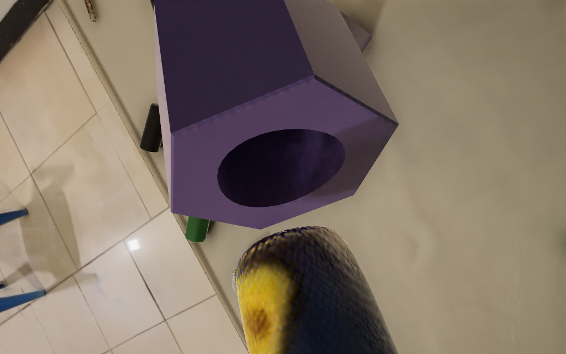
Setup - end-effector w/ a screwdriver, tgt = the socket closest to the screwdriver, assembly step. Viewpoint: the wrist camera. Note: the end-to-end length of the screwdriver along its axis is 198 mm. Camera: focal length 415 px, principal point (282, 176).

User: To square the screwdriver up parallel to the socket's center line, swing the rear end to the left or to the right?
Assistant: left
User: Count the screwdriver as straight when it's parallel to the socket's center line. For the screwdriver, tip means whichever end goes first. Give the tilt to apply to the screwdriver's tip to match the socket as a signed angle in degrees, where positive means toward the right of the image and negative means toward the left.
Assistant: +3.5°
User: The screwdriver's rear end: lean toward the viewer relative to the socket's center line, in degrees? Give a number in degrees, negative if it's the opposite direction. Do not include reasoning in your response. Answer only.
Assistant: -6.0
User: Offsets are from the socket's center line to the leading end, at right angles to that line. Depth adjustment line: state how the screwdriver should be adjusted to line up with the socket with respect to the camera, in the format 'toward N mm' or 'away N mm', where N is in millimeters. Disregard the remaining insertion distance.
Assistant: toward 7 mm
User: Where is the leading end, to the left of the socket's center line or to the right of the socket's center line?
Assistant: left
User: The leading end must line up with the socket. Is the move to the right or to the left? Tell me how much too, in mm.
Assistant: right, 4 mm
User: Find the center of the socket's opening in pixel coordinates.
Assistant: (281, 171)
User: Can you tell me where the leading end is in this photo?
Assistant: (282, 240)
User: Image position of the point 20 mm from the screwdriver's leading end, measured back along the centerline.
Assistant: (310, 321)
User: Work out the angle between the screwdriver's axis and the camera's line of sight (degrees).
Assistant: 72.2°
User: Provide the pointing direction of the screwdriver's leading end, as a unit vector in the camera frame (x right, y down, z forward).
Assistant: [-0.31, -0.84, 0.44]
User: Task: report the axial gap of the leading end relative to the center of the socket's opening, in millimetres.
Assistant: 15 mm
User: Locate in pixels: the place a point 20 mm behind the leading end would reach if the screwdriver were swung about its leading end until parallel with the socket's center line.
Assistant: (304, 321)
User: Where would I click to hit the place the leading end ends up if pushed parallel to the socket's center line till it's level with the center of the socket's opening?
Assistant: (269, 190)
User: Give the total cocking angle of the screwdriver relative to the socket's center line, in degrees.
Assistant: 7.0°
